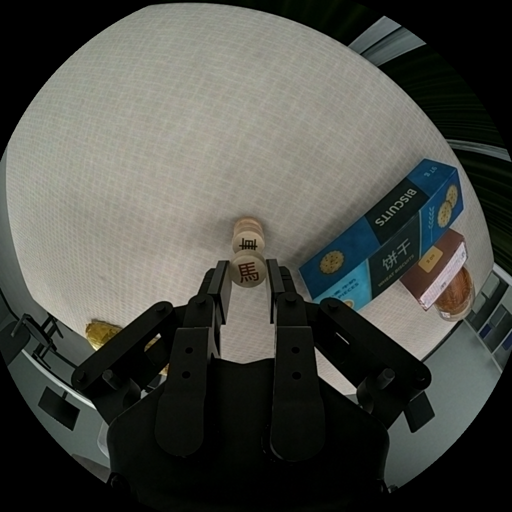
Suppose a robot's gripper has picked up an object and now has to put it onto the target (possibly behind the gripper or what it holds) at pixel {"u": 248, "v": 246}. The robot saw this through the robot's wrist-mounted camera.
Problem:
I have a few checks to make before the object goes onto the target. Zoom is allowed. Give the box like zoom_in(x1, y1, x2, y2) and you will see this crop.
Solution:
zoom_in(210, 210, 310, 310)
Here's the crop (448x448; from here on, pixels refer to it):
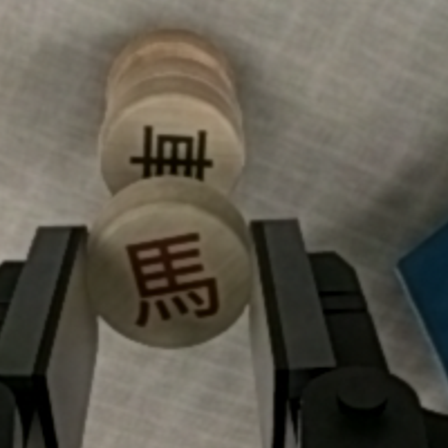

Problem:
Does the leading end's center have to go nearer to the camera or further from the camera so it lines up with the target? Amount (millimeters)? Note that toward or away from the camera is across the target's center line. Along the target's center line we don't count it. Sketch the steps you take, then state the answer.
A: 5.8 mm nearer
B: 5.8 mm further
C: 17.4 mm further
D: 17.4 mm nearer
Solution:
Leading end at (170, 246), target at (171, 162)
Gap along the axis ≈ 17.6 mm
Pushed straight on, it lands at (172, 192)
Its miss has a component of 30.5 px further from the camera
Scale that way ≈ 5.3 px/mm
Offset = 30.5 / 5.3 = 5.8 mm
So: A

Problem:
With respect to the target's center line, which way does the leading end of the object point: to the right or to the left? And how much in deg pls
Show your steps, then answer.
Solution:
Leading end at (170, 246)
10 mm back along its center line: (169, 280)
If it were straight, that would be at (169, 282)
The difference has a component of 0.5 px to the left
At about 7.04 px/mm, that's 0.5 / 7.04 = 0.1 mm
Its rear end leans asin(0.1 / 10) = 1° that way, so its leading end points to the right
So: 1° right

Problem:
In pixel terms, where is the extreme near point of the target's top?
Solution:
(173, 93)

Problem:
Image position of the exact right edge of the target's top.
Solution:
(244, 164)

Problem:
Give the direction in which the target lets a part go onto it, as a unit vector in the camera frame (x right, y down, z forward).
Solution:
[-0.02, -0.48, 0.88]

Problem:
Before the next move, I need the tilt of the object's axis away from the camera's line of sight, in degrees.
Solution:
29

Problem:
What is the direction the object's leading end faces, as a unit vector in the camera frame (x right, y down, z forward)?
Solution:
[-0.02, -0.44, 0.90]
